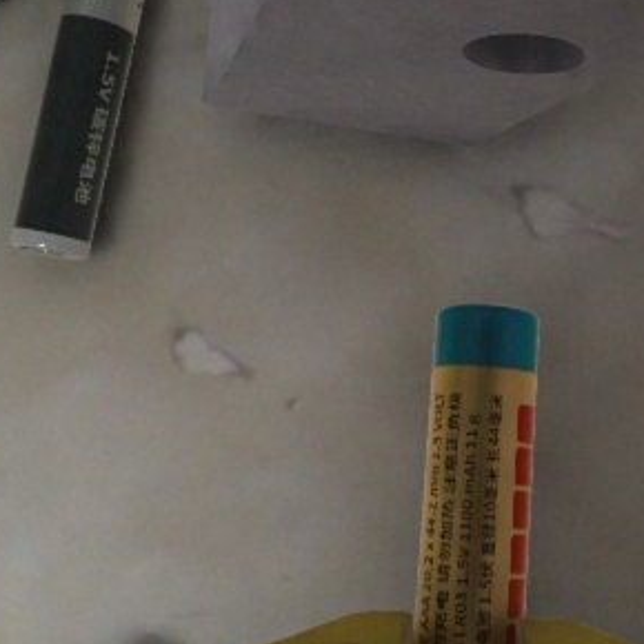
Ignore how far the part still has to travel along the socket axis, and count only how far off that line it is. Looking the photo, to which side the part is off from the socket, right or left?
Left

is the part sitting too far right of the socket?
no

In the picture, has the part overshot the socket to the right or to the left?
It has overshot to the left.

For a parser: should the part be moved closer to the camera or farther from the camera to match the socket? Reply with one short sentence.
It should be moved closer to the camera.

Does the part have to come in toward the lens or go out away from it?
in

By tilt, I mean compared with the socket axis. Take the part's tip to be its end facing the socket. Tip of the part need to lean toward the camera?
Yes

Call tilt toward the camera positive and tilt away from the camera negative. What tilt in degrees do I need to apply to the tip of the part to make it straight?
+6°
